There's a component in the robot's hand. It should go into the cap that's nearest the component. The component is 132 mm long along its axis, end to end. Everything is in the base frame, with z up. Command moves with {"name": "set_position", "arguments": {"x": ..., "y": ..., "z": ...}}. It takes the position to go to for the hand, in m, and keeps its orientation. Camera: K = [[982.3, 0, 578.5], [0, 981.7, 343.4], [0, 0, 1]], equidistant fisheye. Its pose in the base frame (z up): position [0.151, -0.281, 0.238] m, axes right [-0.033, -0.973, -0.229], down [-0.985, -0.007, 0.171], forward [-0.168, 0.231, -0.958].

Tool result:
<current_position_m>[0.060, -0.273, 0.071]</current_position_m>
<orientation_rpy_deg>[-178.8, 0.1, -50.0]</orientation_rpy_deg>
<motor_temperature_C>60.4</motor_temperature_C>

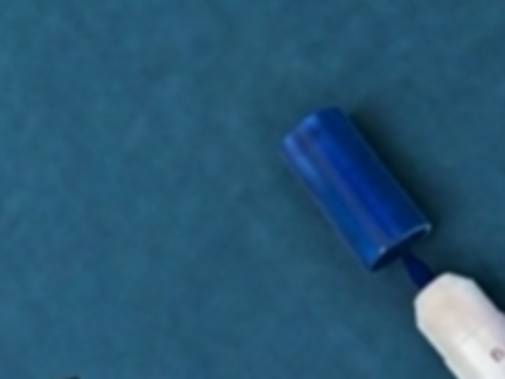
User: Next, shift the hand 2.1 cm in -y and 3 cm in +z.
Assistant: {"name": "set_position", "arguments": {"x": 0.060, "y": -0.294, "z": 0.101}}
